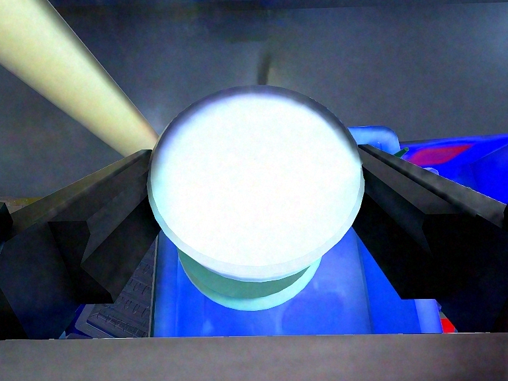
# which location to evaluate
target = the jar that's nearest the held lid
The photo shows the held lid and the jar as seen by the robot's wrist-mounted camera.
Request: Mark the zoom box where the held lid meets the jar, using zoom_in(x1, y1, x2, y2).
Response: zoom_in(70, 40, 370, 340)
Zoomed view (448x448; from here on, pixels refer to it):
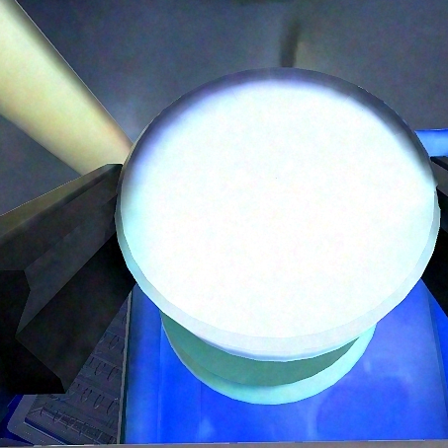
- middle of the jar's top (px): [266, 265]
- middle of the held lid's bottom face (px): [277, 221]
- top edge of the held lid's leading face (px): [277, 117]
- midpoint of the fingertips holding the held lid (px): [276, 193]
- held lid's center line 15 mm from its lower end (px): [276, 190]
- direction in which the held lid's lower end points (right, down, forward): [0.02, 0.43, 0.90]

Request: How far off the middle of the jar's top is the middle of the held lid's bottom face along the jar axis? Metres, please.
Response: Can't tell exactly from nearly end-on: about 0.002 to 0.013 m. A side view would settle it.
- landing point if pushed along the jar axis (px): [277, 231]

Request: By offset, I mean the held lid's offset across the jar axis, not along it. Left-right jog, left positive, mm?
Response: 3 mm

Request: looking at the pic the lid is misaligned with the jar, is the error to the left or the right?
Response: to the right

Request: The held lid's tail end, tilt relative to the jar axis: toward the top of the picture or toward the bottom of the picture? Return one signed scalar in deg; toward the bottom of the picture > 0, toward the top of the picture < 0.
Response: -9

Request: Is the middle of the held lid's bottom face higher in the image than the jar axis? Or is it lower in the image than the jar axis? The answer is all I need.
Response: higher

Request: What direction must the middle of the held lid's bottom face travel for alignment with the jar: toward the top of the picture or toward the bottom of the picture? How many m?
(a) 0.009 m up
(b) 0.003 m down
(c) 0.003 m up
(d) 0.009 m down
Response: d
